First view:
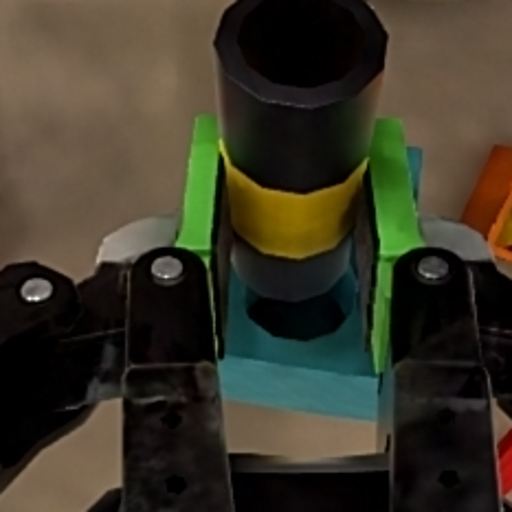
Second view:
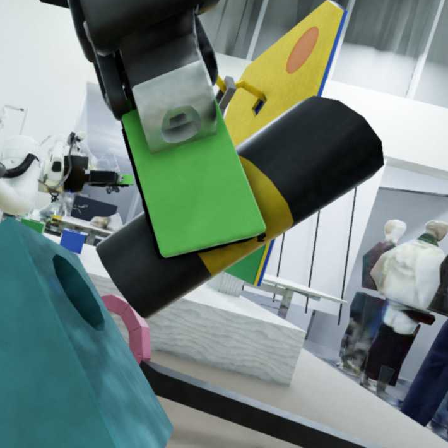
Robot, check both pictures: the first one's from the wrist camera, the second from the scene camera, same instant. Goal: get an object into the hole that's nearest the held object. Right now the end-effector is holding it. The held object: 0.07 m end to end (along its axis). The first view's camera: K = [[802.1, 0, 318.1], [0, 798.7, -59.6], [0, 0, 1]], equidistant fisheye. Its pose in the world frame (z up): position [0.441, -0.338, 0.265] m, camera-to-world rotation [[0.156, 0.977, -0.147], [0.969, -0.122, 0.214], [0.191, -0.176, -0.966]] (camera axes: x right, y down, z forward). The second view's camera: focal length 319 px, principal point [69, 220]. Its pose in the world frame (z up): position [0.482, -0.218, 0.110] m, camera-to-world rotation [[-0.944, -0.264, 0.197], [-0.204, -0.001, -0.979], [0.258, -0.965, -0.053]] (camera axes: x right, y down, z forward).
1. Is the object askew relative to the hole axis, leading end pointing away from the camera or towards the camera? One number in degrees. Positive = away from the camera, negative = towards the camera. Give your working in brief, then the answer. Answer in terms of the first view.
If it were straight, the object would be seen about 27° from end-on
It's seen about 27° from end-on
Its tail end leans 27 - 27 = 0°
=> 0
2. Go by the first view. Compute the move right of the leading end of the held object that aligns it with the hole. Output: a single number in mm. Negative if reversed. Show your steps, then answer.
Leading end at [289, 248], hole at [298, 287]
Gap along the axis ≈ 12.3 mm
Pushed straight in, it lands at [288, 271]
Its miss has a component of 11.0 px left
Scale that way ≈ 4.35 px/mm
Offset = 11.0 / 4.35 = 2.5 mm
=> 2.5
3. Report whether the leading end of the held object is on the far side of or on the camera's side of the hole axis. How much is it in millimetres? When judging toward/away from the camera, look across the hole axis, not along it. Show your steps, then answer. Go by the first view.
The first view: leading end at [289, 248], hole at [298, 287]
The second view: leading end at [120, 280], hole at [79, 291]
Let g be the gap along the axis, d the offset away from the first view's camera, and s the offset to the right in the first view
s ≈ -2.5 mm
In the first view it looks 8.6 mm out along the axis: 0.42 g + 0.91 d + 0.01 s = 8.6
In the second view it looks 12.3 mm out along the axis: 0.97 g - 0.05 d - 0.26 s = 12.3
Solving: g = 12.2 mm, d = 3.8 mm
=> far side, 3.8 mm
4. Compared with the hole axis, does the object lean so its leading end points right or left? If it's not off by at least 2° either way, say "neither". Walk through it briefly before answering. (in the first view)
Leading end at [289, 248]
50 mm back along its center line: [297, 115]
If it were straight, that would be at [295, 113]
The difference has a component of 1.9 px right
At about 5.89 px/mm, that's 1.9 / 5.89 = 0.3 mm
Its tail end leans asin(0.3 / 50) = 0° that way
=> neither
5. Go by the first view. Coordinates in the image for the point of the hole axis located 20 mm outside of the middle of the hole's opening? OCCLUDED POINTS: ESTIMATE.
[301, 248]
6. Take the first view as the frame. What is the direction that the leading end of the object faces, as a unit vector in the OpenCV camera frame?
[-0.05, 0.75, 0.66]
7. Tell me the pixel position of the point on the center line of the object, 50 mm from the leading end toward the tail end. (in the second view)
[267, 182]
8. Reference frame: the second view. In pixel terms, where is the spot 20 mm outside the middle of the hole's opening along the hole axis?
[133, 255]
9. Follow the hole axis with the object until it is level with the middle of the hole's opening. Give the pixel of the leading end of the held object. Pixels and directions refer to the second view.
[88, 302]
